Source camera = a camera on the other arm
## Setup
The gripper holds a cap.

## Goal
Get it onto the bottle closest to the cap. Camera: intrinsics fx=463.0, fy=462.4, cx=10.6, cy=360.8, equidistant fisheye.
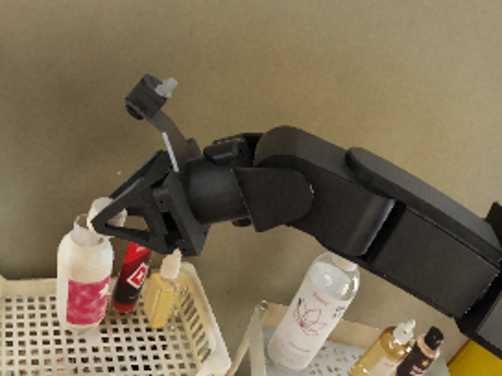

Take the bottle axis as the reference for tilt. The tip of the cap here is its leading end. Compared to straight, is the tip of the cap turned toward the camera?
No
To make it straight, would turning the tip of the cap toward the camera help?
Yes
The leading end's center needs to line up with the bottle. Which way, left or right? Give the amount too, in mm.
left, 15.2 mm
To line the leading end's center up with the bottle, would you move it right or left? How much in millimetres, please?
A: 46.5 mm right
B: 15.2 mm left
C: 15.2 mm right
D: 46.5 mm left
B
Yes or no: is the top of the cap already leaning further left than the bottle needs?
no
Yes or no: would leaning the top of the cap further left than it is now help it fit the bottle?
yes
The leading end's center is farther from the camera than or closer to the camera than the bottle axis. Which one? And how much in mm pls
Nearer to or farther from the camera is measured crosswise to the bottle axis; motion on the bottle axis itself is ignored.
Unclear from this view: somewhere between 16.0 mm closer and 2.0 mm closer. A closer look or another angle would help.
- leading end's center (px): [103, 225]
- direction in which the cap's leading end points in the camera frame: [-0.12, 0.49, 0.86]
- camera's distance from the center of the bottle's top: 46.4 cm
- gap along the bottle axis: 4.9 mm
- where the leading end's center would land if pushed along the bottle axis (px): [103, 229]
